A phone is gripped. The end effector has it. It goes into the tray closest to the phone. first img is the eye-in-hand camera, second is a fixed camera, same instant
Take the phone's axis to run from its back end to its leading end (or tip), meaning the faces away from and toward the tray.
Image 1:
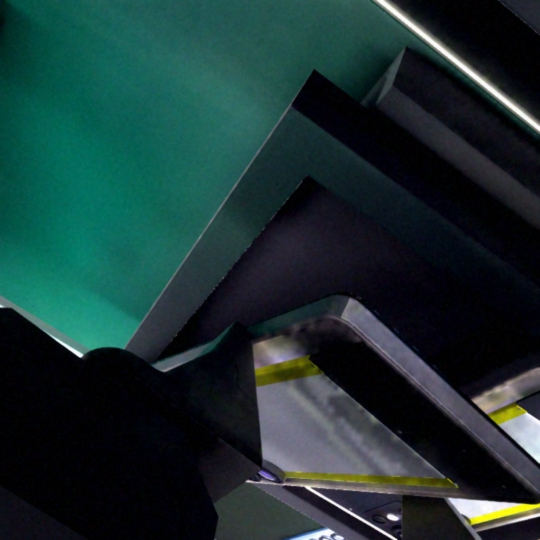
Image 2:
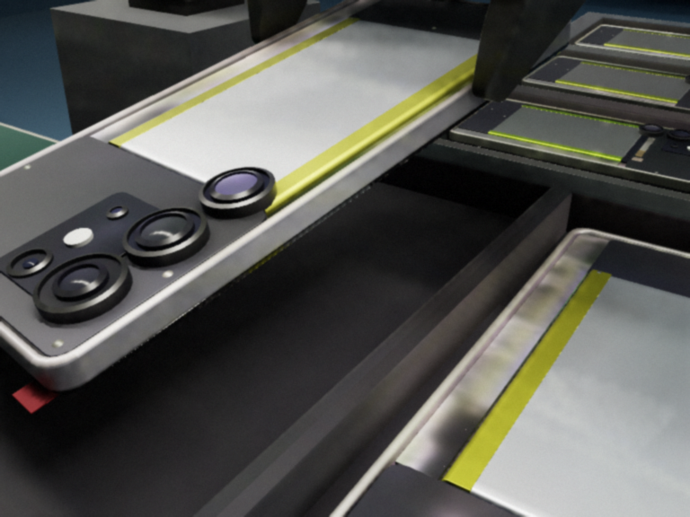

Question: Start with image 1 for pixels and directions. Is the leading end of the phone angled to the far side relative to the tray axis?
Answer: No
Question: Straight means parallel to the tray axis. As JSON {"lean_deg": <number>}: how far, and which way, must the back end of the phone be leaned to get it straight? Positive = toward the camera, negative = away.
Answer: {"lean_deg": 10}
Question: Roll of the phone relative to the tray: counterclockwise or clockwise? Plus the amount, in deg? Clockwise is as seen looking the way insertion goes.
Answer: 10° clockwise
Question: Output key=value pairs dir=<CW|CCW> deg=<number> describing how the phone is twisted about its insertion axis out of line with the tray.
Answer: dir=CW deg=10
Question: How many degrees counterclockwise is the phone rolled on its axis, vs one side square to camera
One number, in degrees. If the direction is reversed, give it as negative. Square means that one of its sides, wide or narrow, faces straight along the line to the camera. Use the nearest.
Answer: -26
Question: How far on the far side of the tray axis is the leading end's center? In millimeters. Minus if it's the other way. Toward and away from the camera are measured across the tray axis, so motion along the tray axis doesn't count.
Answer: -15
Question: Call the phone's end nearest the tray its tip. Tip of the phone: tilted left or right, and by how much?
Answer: Right by 7°
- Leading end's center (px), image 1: x=269, y=412
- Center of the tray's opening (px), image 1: x=283, y=376
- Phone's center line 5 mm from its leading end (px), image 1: x=263, y=424
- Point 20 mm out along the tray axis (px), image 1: x=268, y=417
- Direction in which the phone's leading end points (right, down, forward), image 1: [0.44, -0.71, 0.55]
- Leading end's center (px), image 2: x=267, y=141
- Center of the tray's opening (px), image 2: x=253, y=258
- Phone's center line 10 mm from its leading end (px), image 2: x=258, y=105
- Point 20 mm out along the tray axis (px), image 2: x=248, y=186
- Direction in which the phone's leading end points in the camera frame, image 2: [0.15, 0.79, 0.59]
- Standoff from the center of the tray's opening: 26 mm
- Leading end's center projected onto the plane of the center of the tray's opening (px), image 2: x=271, y=233
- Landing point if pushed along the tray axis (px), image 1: x=289, y=357
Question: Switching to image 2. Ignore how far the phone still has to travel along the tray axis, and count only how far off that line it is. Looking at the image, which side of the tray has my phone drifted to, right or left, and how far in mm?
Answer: Right, 5 mm
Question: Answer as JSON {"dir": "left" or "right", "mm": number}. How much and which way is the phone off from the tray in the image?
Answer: {"dir": "right", "mm": 5}
